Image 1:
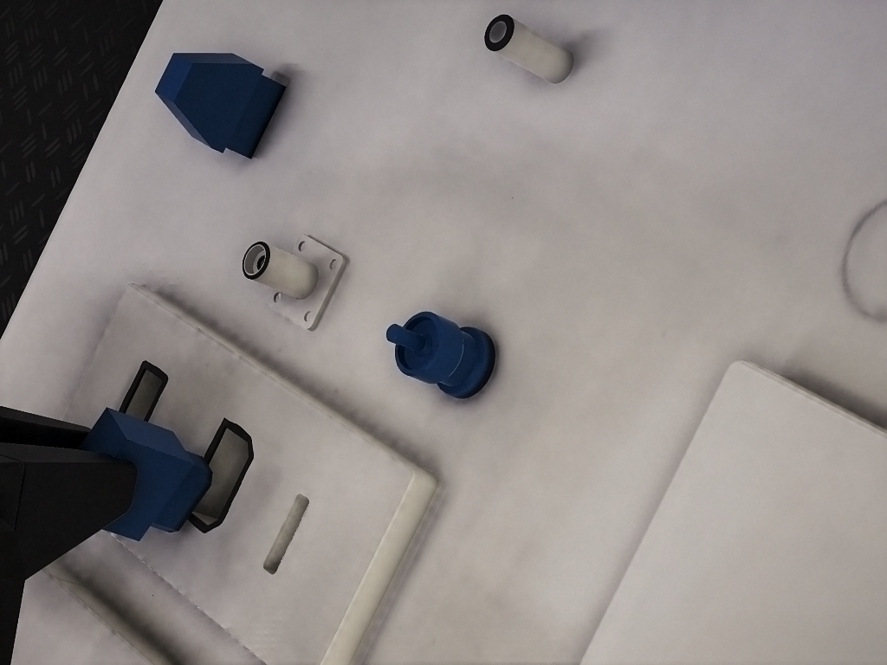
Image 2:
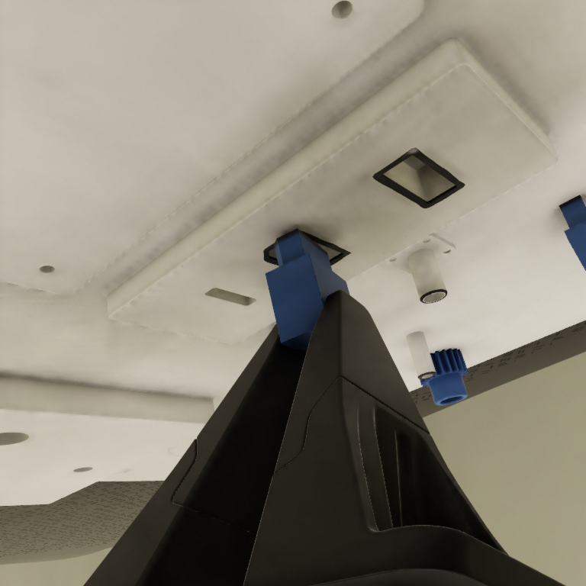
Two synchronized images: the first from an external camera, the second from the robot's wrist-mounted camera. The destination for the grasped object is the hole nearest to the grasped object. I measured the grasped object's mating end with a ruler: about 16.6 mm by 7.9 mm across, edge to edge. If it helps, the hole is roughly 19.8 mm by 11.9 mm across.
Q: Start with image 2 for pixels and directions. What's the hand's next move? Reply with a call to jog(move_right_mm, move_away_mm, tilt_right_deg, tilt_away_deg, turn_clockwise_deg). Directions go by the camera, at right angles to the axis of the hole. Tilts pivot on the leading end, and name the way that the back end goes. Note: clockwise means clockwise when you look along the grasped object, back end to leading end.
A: jog(0.8, 7.9, -1, 0, -14)
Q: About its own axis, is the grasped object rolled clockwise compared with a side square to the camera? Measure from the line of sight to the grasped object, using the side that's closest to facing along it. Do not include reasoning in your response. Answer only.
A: no
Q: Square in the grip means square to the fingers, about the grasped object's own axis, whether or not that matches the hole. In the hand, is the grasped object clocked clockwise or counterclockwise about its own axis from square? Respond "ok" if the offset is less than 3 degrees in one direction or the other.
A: clockwise
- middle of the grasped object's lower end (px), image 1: x=188, y=497
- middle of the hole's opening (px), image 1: x=218, y=477
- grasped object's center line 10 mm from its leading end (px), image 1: x=151, y=484
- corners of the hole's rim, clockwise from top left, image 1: x=224, y=425, x=253, y=446, x=212, y=530, x=184, y=508
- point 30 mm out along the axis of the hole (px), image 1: x=108, y=440
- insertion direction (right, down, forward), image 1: [0.69, 0.29, 0.67]
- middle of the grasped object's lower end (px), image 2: x=299, y=247
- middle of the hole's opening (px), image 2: x=304, y=254
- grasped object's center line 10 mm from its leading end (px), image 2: x=308, y=282
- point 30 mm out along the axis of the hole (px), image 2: x=328, y=360
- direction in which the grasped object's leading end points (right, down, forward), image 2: [-0.22, -0.87, 0.44]
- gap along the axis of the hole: 2 mm
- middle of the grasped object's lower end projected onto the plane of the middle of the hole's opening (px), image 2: x=297, y=240
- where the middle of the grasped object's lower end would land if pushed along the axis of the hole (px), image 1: x=195, y=499
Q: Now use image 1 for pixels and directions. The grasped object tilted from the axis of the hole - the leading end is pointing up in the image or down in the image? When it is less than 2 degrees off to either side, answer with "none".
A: none
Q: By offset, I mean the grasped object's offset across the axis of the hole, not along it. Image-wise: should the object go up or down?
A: Up
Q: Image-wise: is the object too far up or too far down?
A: Too far down
